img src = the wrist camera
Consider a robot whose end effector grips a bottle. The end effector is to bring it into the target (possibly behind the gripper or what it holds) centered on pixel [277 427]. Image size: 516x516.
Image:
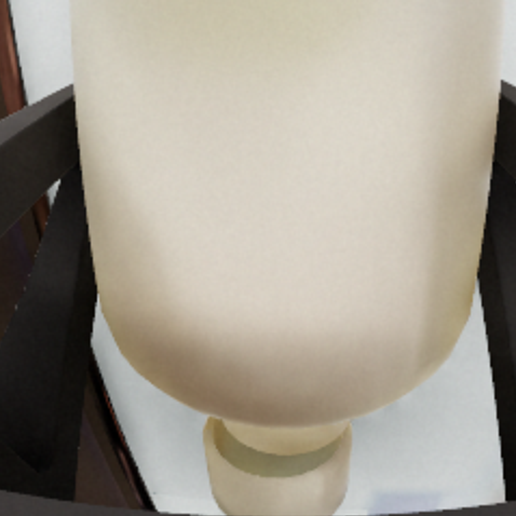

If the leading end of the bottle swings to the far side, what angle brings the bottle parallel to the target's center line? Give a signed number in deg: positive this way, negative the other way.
1
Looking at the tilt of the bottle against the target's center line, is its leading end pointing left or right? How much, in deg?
1° left
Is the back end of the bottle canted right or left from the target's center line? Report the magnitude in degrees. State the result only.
1° right
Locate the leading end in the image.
(285, 406)
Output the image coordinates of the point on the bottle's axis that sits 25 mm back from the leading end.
(286, 304)
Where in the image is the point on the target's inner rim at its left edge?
(211, 427)
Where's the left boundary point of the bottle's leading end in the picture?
(220, 406)
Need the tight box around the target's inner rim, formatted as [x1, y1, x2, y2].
[211, 384, 343, 478]
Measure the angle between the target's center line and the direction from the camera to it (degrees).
43
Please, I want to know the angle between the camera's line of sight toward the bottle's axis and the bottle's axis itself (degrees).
45
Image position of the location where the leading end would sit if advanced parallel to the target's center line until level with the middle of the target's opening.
(286, 427)
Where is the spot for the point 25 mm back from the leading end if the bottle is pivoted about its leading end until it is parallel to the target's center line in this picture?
(284, 305)
